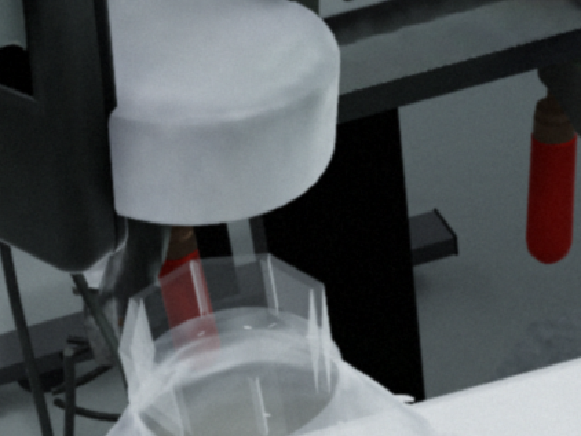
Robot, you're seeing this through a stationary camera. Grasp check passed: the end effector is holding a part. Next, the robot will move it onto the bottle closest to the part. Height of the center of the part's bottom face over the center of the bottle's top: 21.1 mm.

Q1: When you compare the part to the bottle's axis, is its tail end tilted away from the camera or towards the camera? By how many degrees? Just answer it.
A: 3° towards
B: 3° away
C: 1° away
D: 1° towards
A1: A

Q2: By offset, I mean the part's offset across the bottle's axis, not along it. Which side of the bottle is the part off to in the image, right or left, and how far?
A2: Right, 1 mm

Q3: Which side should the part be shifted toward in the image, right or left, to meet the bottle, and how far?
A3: Left, 1 mm

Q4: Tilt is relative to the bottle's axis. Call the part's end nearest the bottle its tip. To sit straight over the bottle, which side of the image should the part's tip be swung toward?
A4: Right

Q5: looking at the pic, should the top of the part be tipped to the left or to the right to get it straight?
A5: left

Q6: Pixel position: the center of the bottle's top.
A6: [220, 317]

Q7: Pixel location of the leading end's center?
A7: [191, 145]

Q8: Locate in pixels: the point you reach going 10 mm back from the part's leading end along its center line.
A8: [190, 61]

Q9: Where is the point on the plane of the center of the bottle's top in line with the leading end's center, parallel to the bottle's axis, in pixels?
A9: [223, 302]

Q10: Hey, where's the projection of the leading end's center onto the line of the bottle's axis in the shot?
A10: [187, 160]

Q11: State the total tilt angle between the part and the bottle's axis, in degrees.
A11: 10°
